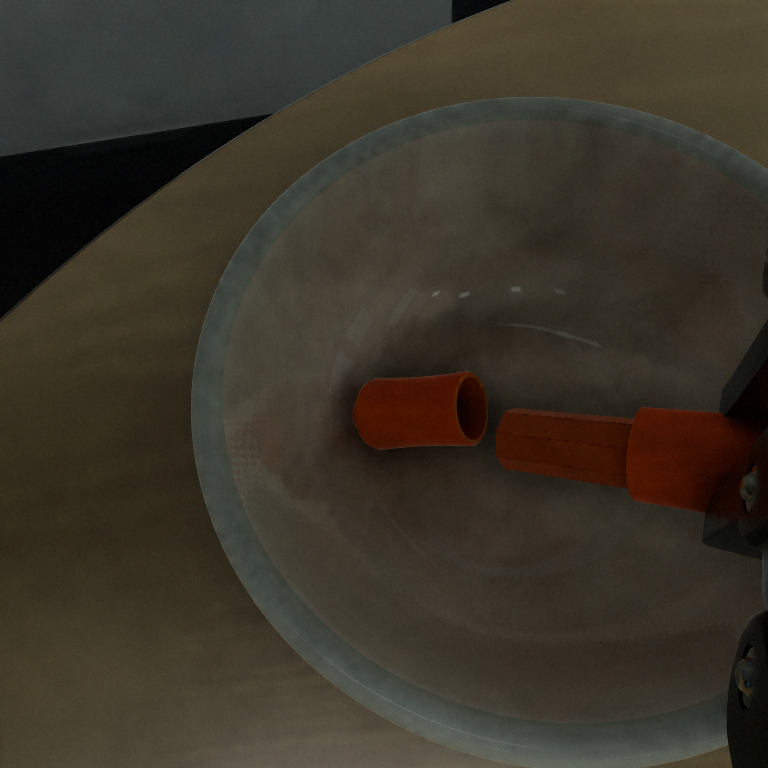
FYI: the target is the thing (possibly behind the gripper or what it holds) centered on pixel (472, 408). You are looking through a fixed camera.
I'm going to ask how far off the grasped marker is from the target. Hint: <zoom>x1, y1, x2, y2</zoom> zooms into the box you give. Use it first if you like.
<zoom>348, 220, 768, 640</zoom>
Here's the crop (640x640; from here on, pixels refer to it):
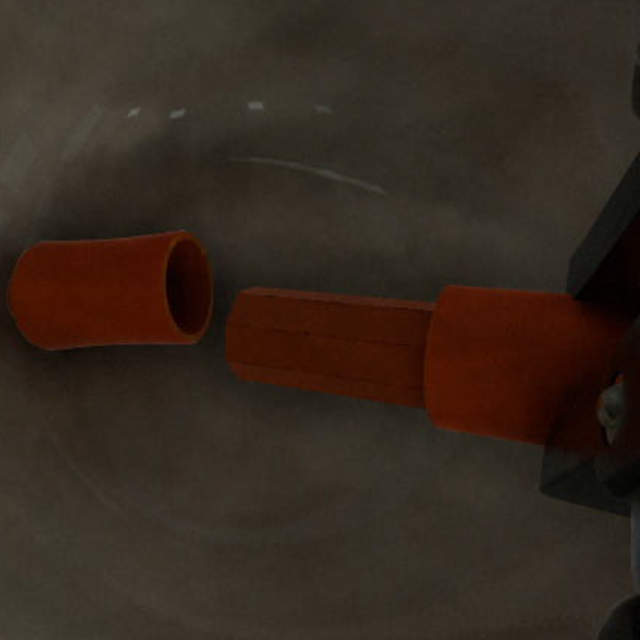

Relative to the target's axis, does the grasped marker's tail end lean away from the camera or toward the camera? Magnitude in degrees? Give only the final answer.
Toward, 3°

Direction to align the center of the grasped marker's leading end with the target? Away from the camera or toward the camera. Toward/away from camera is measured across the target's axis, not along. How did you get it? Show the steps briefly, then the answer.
Leading end at [246, 332], target at [189, 286]
Gap along the axis ≈ 10.5 mm
Pushed straight in, it lands at [181, 334]
Its miss has a component of 10.4 px toward the camera
Scale that way ≈ 3.05 px/mm
Offset = 10.4 / 3.05 = 3.4 mm
Answer: Away

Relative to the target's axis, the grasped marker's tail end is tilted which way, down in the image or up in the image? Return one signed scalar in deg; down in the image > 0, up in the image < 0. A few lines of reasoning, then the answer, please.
Leading end at [246, 332]
30 mm back along its center line: [471, 360]
If it were straight, that would be at [473, 326]
The difference has a component of 32.7 px down in the image
At about 8.2 px/mm, that's 32.7 / 8.2 = 4.0 mm
Its tail end leans asin(4.0 / 30) = 8° that way, so its leading end points up in the image
Answer: +8

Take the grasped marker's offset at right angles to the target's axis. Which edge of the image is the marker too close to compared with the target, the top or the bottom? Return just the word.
bottom

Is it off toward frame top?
No

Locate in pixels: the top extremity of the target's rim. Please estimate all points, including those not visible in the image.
[186, 238]

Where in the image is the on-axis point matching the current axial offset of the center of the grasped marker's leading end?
[253, 283]
